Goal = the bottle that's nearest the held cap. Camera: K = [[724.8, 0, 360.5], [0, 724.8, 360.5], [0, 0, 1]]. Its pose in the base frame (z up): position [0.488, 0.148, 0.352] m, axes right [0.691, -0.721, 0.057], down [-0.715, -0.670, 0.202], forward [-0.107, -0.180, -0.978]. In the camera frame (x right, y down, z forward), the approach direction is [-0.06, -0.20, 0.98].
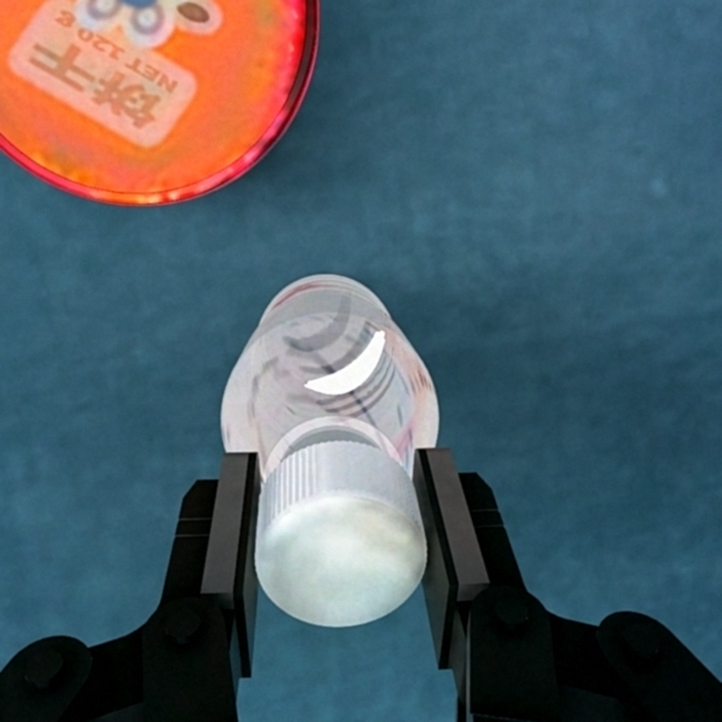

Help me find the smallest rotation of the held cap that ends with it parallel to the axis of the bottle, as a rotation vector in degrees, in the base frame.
[-10, 9, 0]
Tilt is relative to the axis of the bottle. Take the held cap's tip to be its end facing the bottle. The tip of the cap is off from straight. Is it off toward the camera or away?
toward
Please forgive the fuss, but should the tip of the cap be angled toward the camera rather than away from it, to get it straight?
No
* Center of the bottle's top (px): (334, 485)
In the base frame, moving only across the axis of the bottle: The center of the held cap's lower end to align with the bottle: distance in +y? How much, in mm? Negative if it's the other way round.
0.3
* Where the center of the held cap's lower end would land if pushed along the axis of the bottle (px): (336, 484)
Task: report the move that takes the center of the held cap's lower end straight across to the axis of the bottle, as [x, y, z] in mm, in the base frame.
[-0.4, 0.3, 0.0]
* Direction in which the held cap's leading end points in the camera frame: [-0.07, -0.43, 0.90]
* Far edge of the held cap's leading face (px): (341, 568)
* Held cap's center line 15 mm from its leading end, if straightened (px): (340, 539)
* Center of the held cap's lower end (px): (337, 507)
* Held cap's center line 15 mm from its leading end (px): (341, 555)
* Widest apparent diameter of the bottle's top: 144 px
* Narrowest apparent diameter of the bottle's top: 134 px
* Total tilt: 14 deg
